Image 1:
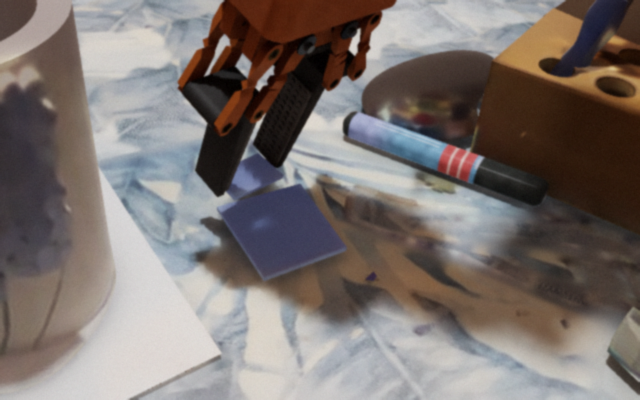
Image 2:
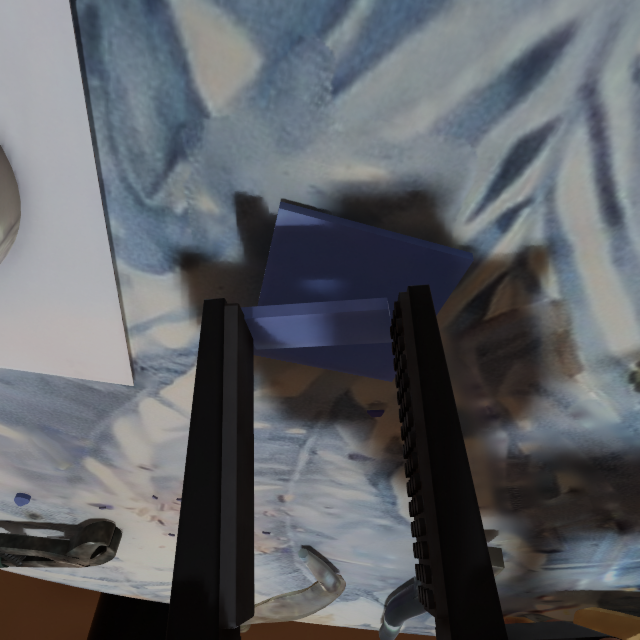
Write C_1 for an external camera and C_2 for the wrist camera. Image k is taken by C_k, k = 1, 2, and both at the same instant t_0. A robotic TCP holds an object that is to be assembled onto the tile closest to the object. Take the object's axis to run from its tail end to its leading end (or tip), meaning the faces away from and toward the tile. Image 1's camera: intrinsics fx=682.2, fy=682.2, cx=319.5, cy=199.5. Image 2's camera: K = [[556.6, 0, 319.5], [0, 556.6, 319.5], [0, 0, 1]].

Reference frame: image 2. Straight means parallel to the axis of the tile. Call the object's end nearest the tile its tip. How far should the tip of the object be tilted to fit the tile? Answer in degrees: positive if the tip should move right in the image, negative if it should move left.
+6.3°

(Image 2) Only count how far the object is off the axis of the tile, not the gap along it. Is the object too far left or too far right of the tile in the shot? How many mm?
Left, 7.1 mm

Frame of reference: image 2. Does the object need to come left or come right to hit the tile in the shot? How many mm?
Right, 7.1 mm

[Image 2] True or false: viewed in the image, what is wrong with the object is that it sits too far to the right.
False

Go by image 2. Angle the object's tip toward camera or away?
away

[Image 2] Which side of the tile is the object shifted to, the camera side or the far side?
The camera side, 22.6 mm.

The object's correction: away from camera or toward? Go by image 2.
Away from the camera.

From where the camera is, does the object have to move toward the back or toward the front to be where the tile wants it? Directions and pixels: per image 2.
back
